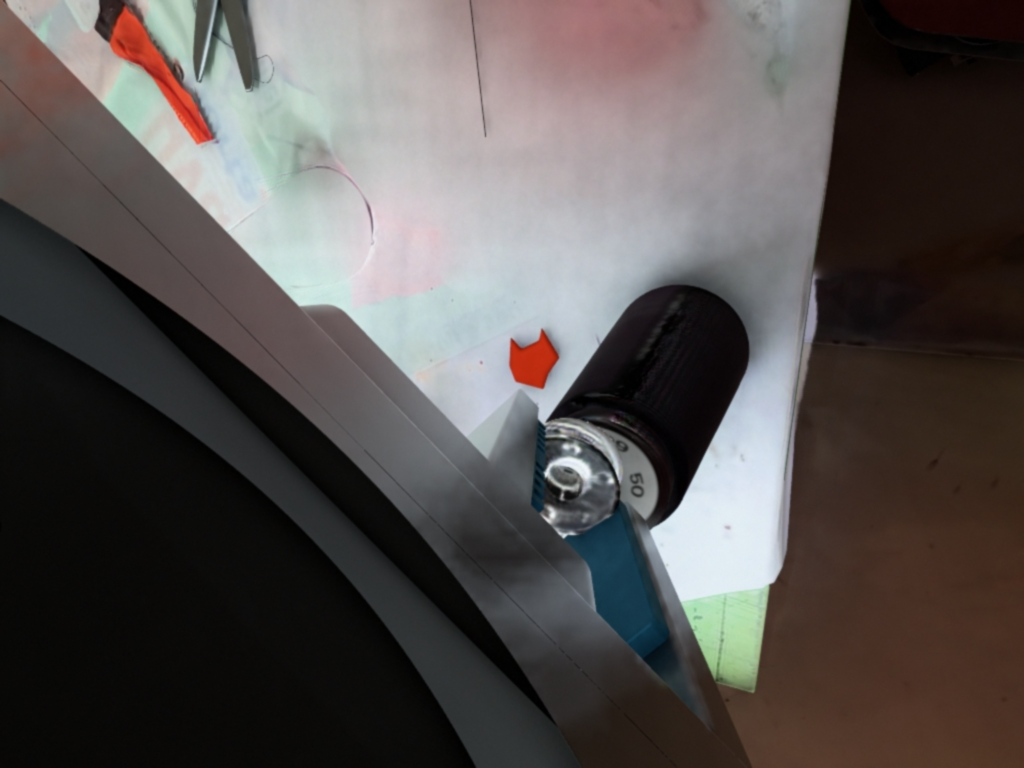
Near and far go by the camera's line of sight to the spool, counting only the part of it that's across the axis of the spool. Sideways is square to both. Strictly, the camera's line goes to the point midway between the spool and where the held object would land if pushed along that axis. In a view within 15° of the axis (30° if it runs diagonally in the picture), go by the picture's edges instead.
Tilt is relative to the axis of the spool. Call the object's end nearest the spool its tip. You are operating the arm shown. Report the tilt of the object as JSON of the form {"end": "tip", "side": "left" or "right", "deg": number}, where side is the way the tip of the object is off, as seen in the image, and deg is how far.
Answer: {"end": "tip", "side": "left", "deg": 8.1}
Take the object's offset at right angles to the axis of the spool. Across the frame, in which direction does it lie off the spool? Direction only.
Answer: left
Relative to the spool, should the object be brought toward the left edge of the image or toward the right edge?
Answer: It should be brought toward the right edge.
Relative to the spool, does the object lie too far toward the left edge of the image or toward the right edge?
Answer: It lies too far toward the left edge.
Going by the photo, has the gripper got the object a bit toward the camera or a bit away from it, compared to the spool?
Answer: A bit toward the camera, 8.2 mm.
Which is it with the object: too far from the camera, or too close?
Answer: Too close to the camera, 8.2 mm.
